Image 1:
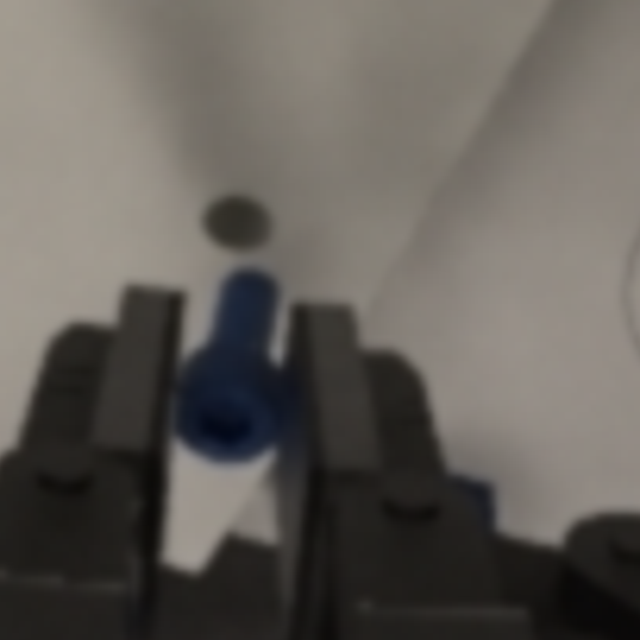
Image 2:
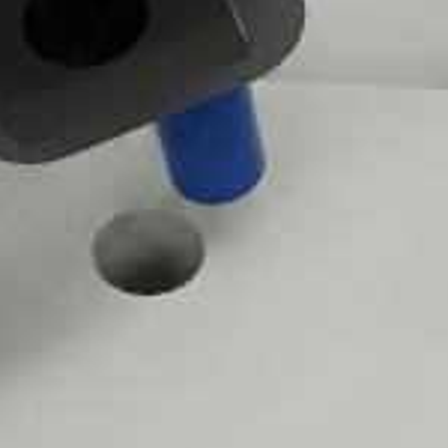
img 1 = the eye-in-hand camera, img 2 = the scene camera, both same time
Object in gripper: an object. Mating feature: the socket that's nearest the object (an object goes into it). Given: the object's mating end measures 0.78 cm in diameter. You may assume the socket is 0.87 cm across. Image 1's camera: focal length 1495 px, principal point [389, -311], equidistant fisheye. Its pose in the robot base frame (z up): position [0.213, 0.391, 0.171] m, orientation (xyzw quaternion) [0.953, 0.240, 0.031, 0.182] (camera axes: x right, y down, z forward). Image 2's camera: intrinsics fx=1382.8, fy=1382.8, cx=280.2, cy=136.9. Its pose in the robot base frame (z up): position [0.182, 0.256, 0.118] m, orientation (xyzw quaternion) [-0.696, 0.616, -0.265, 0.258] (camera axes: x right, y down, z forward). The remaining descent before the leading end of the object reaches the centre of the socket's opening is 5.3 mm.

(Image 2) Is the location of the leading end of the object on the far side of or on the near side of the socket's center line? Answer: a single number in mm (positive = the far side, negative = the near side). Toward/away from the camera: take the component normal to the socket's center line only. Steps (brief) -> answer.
Image 2: leading end at [218, 169], socket at [148, 248]
Image 1: leading end at [250, 292], socket at [238, 225]
Let g be the gap along the axis, d the offset away from image 2's camera, and s the offset to the right in image 2
s ≈ 5.6 mm
In image 2 it looks 6.1 mm out along the axis: 0.63 g + 0.78 d - 0.03 s = 6.1
In image 1 it looks 2.9 mm across the axis (right is positive): 0.99 d - 0.16 s = 2.9
Solving: g = 5.2 mm, d = 3.8 mm
Final answer: 3.8
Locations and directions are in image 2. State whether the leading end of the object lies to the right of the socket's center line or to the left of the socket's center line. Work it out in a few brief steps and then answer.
Leading end at [218, 169], socket at [148, 248]
Gap along the axis ≈ 5.3 mm
Pushed straight in, it lands at [217, 212]
Its miss has a component of 68.6 px right
Scale that way ≈ 12.27 px/mm
Offset = 68.6 / 12.27 = 5.6 mm
Final answer: right
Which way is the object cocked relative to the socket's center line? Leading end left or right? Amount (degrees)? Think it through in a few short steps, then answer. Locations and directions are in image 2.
Leading end at [218, 169]
10 mm back along its center line: [197, 87]
If it were straight, that would be at [221, 80]
The difference has a component of 23.5 px left
At about 13.41 px/mm, that's 23.5 / 13.41 = 1.8 mm
Its rear end leans asin(1.8 / 10) = 10° that way, so its leading end points right
Final answer: right, 10°
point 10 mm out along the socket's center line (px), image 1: [229, 279]
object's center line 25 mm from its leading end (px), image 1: [226, 413]
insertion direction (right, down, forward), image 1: [0.03, -0.36, 0.93]
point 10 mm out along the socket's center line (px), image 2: [146, 165]
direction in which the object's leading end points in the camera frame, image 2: [0.12, 0.63, 0.77]
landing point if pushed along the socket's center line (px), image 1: [255, 263]
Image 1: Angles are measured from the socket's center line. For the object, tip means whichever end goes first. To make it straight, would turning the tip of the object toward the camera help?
Yes
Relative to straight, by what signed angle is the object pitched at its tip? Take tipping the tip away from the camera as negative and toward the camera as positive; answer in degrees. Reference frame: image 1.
-11°
